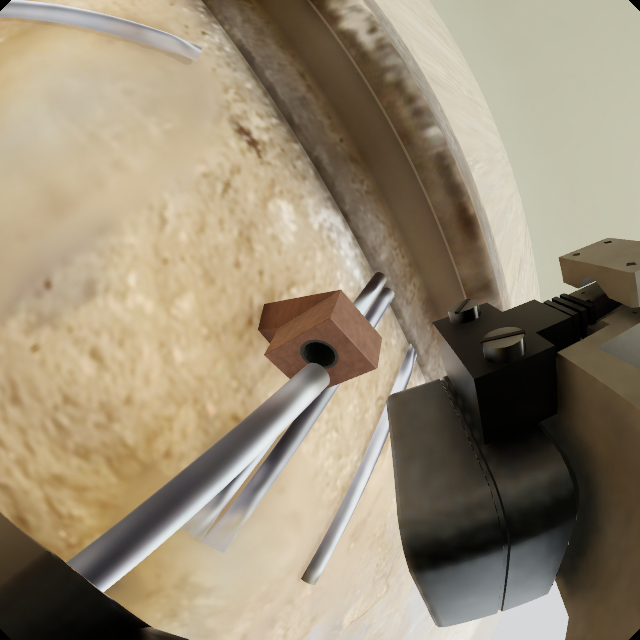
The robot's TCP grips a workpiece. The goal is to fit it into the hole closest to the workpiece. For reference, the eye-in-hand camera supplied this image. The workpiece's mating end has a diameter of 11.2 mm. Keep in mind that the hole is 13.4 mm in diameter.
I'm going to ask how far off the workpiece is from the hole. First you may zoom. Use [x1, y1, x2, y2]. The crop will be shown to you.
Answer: [250, 300, 420, 470]
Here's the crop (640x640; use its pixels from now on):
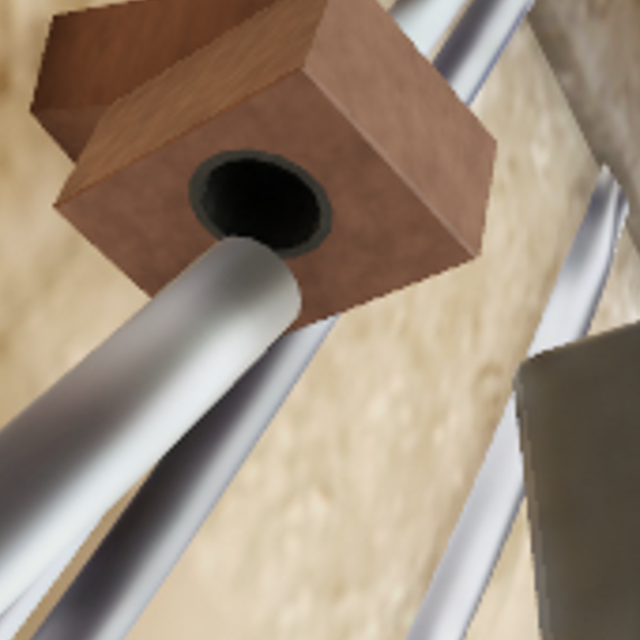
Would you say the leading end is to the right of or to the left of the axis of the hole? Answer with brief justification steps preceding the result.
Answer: Leading end at (253, 283), hole at (259, 206)
Gap along the axis ≈ 10.6 mm
Pushed straight in, it lands at (278, 213)
Its miss has a component of 19.5 px to the right
Scale that way ≈ 9.19 px/mm
Offset = 19.5 / 9.19 = 2.1 mm
Final answer: Right
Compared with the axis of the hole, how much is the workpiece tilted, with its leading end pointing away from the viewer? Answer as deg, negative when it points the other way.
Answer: 4
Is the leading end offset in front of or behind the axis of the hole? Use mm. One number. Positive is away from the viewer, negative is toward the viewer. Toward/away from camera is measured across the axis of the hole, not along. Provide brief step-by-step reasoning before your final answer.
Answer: Leading end at (253, 283), hole at (259, 206)
Gap along the axis ≈ 10.6 mm
Pushed straight in, it lands at (278, 213)
Its miss has a component of 1.0 px away from the viewer
Scale that way ≈ 6.38 px/mm
Offset = 1.0 / 6.38 = 0.2 mm
Final answer: 0.2
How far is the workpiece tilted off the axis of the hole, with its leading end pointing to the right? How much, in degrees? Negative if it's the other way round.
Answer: 20
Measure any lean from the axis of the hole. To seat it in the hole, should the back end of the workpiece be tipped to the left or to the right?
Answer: right
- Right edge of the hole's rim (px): (319, 227)
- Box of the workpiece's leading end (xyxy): [208, 235, 300, 330]
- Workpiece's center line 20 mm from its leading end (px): (134, 396)
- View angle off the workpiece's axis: 49 degrees
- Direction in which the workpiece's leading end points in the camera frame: [0.53, -0.39, 0.75]
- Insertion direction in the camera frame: [0.25, -0.59, 0.77]
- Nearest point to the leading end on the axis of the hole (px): (234, 275)
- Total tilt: 20 degrees
